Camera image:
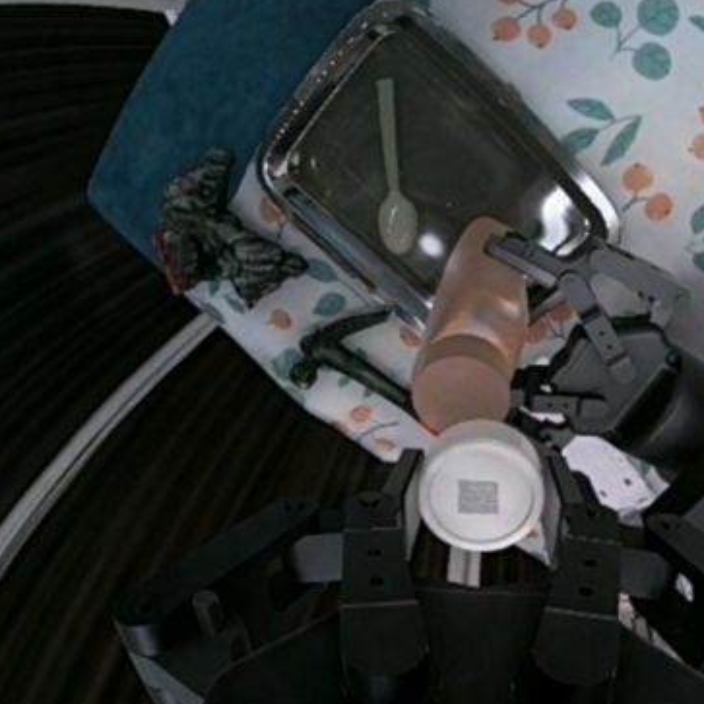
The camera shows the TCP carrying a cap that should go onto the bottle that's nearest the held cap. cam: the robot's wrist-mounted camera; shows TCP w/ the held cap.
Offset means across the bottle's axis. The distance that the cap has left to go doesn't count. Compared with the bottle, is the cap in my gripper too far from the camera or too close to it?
It's too far from the camera.

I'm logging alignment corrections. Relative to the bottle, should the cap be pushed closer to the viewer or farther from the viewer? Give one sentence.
It should be pushed closer to the viewer.

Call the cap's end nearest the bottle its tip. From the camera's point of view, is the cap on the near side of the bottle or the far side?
The far side.

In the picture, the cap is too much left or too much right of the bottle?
Too much right

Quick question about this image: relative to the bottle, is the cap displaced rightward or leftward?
It's displaced rightward.

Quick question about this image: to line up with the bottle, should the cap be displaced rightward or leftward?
It should be displaced leftward.

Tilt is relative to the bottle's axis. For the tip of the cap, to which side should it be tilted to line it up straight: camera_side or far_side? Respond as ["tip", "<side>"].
["tip", "camera_side"]

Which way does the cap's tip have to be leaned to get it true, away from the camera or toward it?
Toward

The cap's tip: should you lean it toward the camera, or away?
toward
